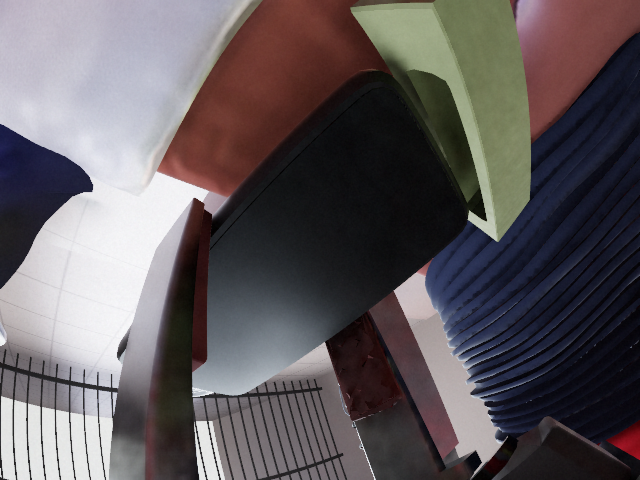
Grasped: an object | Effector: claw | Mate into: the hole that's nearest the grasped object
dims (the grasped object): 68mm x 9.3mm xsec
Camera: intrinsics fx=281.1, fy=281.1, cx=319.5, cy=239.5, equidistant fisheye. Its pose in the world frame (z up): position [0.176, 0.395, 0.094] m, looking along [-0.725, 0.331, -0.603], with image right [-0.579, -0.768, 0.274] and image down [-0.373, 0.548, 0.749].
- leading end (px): (439, 151)
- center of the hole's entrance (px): (460, 163)
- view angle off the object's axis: 75 degrees
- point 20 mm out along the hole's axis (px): (420, 210)
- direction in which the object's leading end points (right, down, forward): [0.72, -0.65, -0.26]
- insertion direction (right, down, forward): [0.66, -0.73, -0.15]
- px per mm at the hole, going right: 3.2
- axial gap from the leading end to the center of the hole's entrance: 3.6 mm
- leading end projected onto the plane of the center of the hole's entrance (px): (446, 143)
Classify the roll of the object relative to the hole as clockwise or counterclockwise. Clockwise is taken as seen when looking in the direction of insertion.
counterclockwise
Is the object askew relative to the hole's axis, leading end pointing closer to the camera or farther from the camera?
closer
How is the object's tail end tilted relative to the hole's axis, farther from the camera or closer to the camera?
farther
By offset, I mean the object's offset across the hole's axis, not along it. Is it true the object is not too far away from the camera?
Yes
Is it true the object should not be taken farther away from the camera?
No
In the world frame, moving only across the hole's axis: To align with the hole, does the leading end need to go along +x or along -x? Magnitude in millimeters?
-x, 7.5 mm
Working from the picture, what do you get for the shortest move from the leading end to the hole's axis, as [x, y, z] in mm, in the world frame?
[-7.5, -1.0, 3.6]
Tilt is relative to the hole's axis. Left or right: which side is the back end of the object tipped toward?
Left
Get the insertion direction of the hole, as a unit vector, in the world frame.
[0.00, -0.96, -0.28]
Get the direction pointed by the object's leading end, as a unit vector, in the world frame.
[0.01, -0.99, -0.13]
